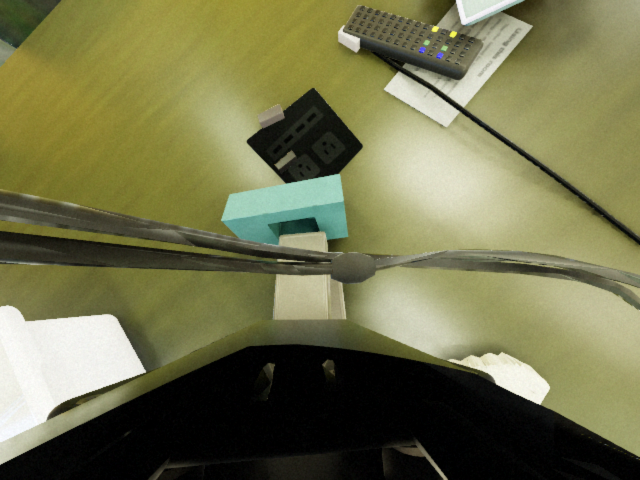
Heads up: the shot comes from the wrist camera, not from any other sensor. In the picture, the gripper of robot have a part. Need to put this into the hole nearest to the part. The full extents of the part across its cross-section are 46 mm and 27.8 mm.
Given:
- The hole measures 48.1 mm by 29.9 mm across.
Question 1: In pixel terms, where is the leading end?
(304, 239)
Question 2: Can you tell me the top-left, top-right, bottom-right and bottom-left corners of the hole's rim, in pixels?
(266, 224), (314, 216), (320, 234), (278, 240)
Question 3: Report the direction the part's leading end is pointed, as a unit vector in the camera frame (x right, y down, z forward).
[-0.03, -0.89, 0.45]
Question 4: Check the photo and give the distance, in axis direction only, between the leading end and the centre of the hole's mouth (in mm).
6.9 mm
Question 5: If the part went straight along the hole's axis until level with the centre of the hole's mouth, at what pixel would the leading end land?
(304, 233)
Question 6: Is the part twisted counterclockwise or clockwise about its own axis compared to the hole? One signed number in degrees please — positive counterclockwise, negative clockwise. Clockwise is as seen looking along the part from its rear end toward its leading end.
-4
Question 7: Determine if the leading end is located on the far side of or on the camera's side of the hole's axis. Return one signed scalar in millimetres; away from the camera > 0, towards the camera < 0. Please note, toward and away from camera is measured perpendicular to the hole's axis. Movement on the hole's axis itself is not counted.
6.8
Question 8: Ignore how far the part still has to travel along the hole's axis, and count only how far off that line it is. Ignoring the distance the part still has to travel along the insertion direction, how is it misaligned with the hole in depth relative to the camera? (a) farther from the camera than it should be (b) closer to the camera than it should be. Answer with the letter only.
a
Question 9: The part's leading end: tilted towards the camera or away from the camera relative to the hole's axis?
Towards
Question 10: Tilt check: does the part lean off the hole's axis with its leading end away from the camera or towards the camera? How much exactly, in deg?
Towards, 6 degrees
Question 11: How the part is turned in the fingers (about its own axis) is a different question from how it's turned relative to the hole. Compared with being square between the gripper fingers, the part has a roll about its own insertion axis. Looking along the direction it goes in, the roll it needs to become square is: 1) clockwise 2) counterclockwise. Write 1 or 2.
1
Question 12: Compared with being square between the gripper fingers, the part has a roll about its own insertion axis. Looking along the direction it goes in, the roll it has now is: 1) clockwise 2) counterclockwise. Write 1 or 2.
2
